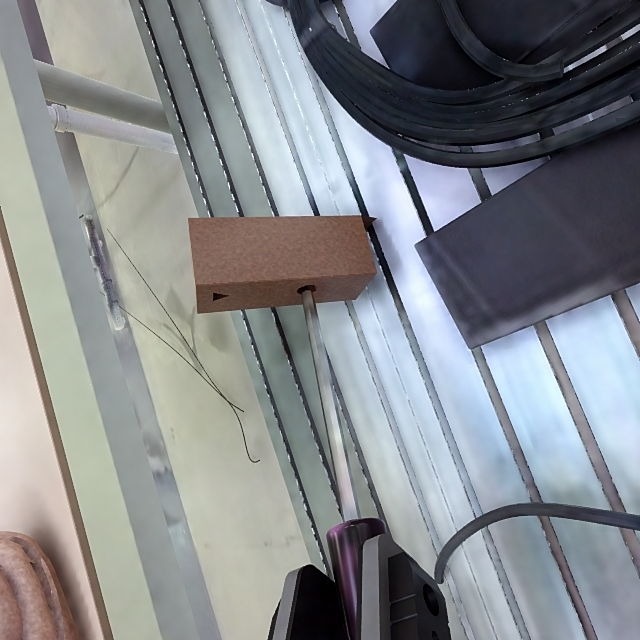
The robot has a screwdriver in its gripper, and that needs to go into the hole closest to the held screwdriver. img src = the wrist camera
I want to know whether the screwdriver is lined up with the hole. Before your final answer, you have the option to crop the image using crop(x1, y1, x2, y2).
crop(280, 280, 380, 380)
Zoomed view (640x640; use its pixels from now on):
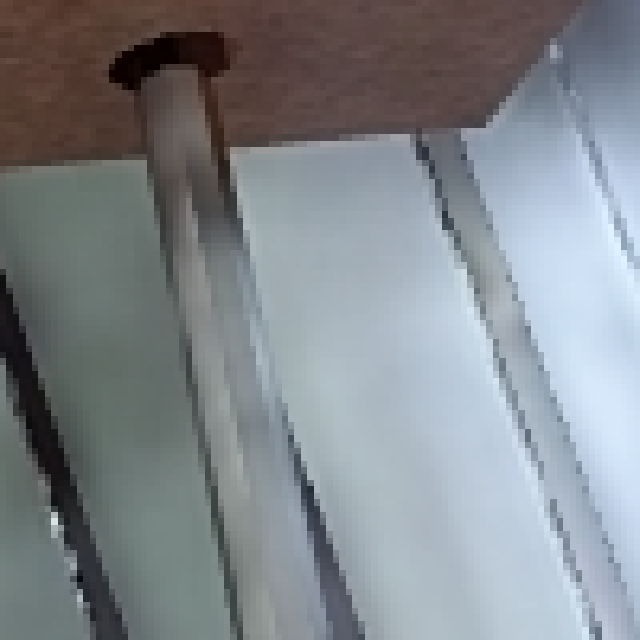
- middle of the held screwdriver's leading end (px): (174, 92)
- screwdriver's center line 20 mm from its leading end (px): (216, 301)
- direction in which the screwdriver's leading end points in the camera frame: [-0.17, -0.77, 0.62]
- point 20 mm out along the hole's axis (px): (227, 307)
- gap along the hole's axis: 3.5 mm
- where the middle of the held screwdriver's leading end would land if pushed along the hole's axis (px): (164, 50)

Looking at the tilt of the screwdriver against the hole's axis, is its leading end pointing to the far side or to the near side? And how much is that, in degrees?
19.0° to the far side

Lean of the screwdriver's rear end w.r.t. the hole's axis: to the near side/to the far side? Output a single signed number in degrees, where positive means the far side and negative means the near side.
-19.0

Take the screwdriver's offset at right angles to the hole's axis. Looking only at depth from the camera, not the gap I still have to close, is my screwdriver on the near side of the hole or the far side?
It's on the near side.

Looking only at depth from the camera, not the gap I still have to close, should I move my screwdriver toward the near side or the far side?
Toward the far side.
